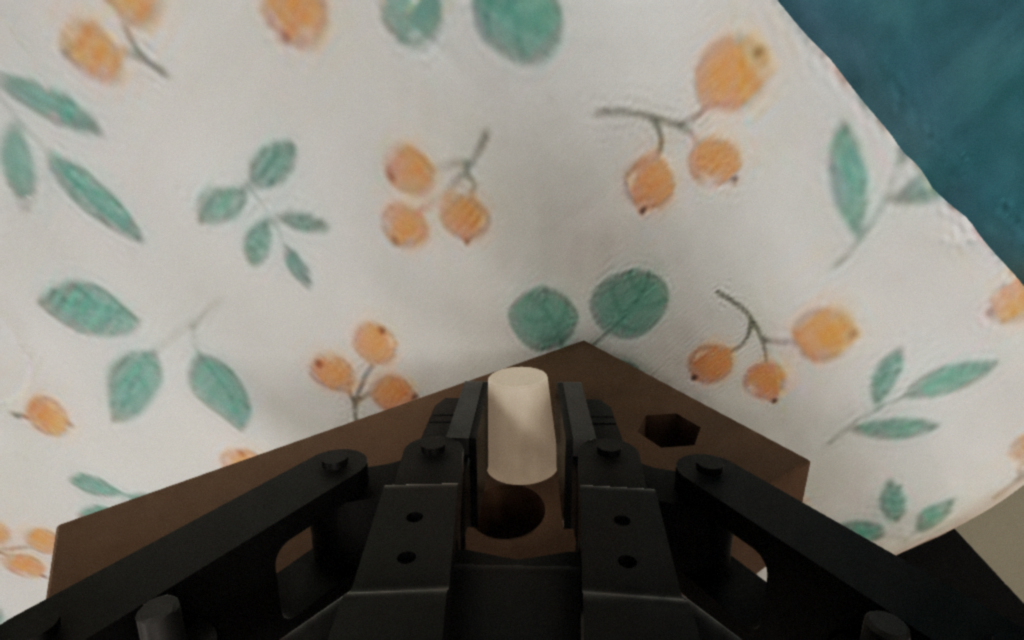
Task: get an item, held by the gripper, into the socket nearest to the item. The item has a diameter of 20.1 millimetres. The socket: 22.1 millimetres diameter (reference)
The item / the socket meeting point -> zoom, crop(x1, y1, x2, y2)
crop(400, 360, 680, 640)
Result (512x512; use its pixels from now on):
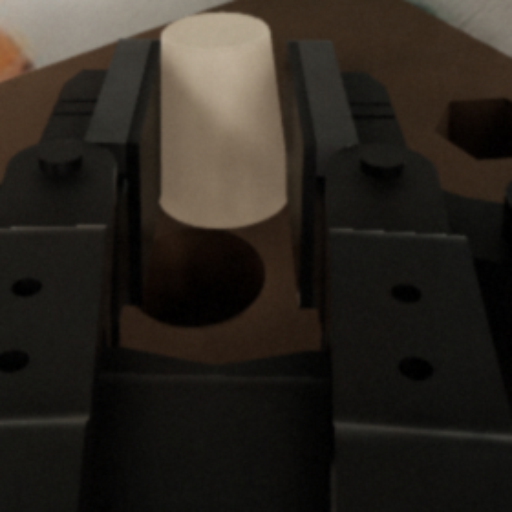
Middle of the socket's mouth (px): (195, 274)
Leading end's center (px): (224, 194)
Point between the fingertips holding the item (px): (224, 118)
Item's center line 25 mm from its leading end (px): (215, 41)
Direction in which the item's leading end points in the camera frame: [0.05, 0.97, 0.26]
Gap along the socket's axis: 15.3 mm
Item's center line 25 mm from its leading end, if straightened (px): (216, 52)
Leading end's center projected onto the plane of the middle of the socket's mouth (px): (228, 272)
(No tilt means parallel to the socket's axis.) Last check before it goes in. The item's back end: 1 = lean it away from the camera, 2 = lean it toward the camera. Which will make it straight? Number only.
2
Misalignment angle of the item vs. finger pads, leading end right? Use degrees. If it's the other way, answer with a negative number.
3.1
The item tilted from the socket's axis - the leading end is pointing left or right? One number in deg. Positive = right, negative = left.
0.0
